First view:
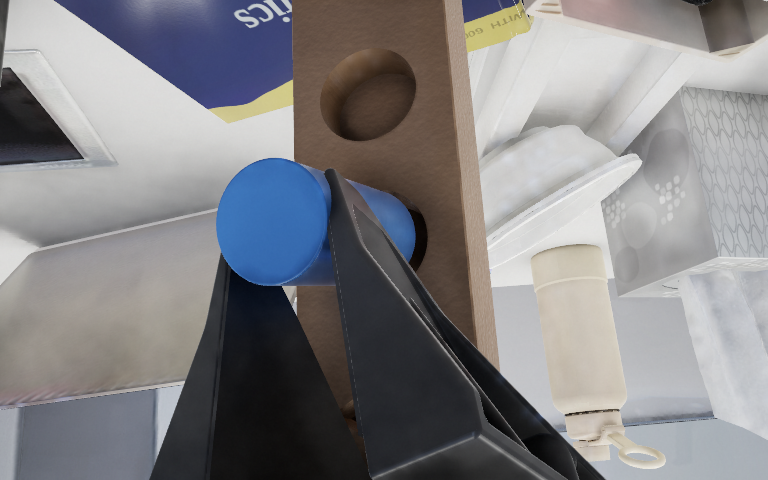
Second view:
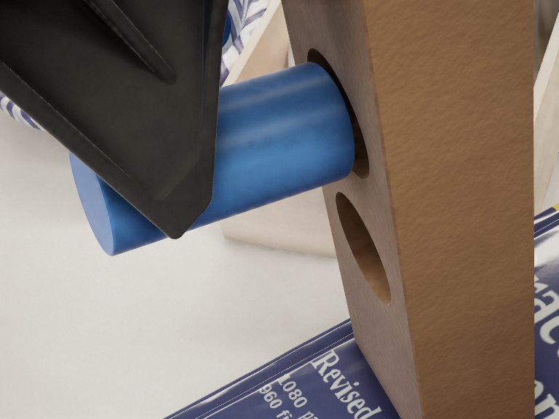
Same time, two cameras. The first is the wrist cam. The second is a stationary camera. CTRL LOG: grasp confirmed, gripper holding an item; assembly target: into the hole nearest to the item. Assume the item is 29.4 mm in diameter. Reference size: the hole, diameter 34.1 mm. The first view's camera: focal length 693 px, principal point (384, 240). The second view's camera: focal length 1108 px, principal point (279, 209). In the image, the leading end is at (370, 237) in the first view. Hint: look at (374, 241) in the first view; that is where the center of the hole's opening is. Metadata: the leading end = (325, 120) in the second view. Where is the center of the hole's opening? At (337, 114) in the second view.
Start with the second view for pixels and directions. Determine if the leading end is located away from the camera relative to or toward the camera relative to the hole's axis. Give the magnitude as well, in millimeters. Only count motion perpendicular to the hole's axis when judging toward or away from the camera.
Away, 0.1 mm

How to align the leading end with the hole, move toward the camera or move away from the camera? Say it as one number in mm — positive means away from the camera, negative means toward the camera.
-0.1

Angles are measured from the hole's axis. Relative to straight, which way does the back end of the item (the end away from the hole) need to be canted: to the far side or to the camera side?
Far side

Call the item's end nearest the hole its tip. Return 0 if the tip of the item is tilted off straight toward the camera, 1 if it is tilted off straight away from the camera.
1

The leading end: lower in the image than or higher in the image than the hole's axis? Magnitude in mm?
Lower, 0.2 mm

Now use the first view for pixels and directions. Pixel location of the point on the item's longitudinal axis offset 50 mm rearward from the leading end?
(290, 224)

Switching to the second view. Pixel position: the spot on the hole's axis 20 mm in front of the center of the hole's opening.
(262, 146)

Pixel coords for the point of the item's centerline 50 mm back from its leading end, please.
(130, 181)

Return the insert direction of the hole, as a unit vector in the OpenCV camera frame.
[0.91, -0.40, 0.14]

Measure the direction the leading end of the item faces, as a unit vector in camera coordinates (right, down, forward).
[0.89, -0.30, 0.33]

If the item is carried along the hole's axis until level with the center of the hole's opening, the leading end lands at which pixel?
(337, 115)

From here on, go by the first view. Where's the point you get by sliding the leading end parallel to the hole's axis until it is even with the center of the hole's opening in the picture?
(374, 240)

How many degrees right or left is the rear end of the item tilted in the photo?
4° left.

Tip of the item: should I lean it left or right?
Left.
